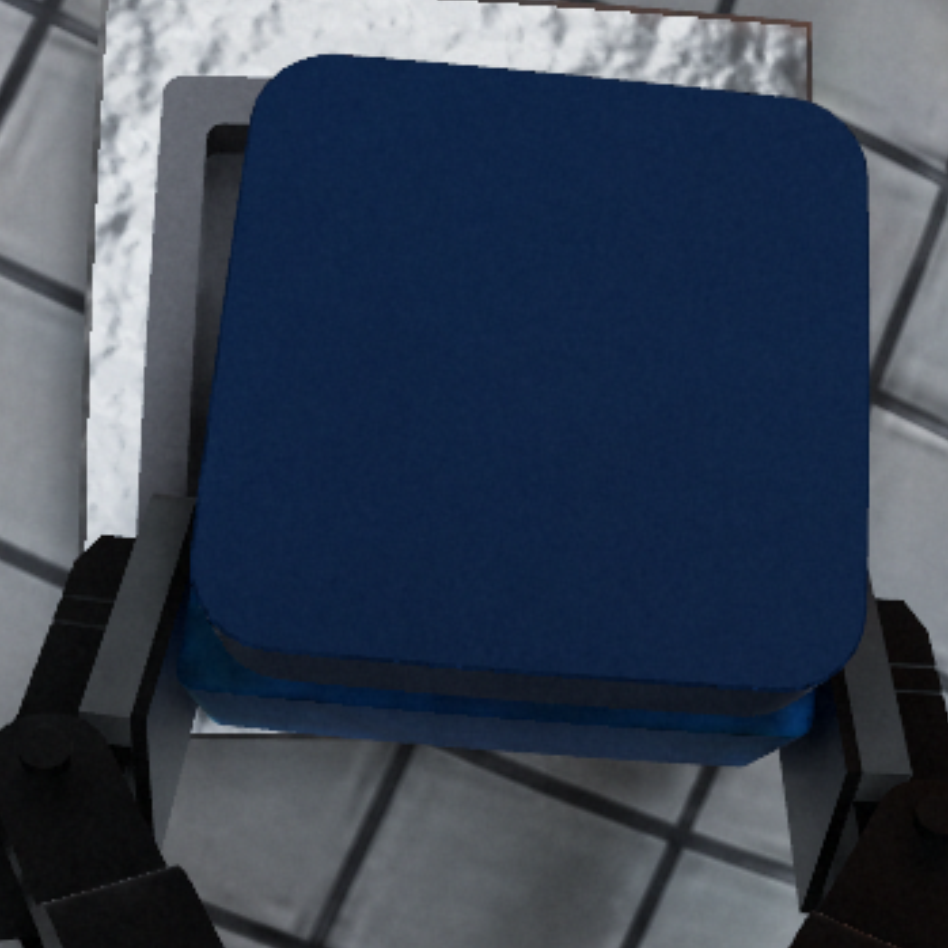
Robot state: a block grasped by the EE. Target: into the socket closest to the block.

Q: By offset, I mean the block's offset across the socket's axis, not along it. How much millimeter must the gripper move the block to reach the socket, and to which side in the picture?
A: 5 mm to the left
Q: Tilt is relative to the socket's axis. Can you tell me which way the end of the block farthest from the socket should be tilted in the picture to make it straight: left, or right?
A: Right
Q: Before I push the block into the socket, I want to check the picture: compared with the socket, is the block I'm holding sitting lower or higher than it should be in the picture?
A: lower
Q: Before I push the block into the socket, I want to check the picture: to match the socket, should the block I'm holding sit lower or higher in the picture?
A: higher
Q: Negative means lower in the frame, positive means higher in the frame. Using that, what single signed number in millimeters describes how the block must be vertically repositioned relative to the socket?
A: +15 mm
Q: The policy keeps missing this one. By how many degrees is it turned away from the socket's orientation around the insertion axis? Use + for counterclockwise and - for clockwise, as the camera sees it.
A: -8.0°
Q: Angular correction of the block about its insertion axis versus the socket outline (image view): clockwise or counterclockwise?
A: counterclockwise
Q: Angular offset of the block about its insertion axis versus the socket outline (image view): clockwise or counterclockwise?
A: clockwise
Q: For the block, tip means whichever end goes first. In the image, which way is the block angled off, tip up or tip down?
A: Tip down
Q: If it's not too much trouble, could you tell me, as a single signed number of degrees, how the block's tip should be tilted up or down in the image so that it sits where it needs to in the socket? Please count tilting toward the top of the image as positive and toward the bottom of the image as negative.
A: +15.3°
